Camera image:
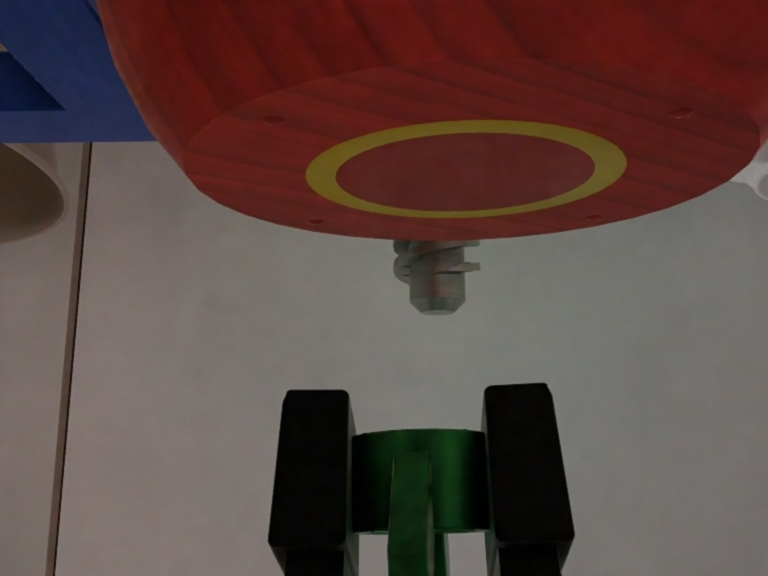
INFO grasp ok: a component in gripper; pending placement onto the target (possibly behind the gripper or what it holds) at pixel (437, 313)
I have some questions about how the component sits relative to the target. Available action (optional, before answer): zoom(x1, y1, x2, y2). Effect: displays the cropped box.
zoom(200, 126, 650, 576)
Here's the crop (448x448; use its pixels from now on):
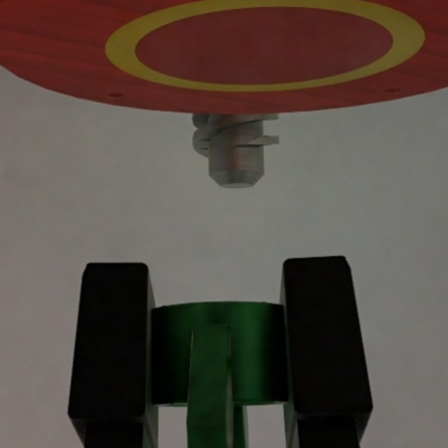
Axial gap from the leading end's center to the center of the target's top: 15 mm

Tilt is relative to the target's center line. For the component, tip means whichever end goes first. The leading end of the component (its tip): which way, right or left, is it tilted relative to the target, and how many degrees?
Left, 2.4°
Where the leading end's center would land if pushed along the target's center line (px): [219, 185]
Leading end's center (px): [218, 309]
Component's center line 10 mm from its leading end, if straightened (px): [217, 395]

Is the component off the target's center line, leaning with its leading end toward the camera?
No

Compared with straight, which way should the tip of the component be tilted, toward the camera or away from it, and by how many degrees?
Toward the camera, 5.0°
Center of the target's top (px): [236, 186]
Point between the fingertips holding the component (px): [218, 305]

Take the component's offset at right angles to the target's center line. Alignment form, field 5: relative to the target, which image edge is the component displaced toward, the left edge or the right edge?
Left edge

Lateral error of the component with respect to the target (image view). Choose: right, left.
Left
